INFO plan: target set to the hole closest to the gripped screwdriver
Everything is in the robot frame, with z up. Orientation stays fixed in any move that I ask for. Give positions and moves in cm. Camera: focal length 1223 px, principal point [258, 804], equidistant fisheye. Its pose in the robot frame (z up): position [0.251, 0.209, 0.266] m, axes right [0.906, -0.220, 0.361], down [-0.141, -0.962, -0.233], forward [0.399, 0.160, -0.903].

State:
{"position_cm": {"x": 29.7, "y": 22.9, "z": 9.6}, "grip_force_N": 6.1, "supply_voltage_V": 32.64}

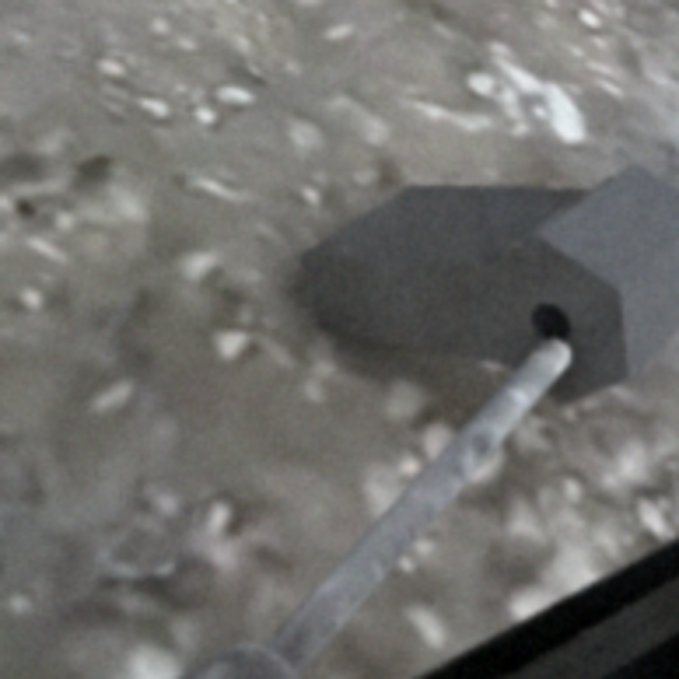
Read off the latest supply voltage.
32.64 V
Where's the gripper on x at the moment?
29.7
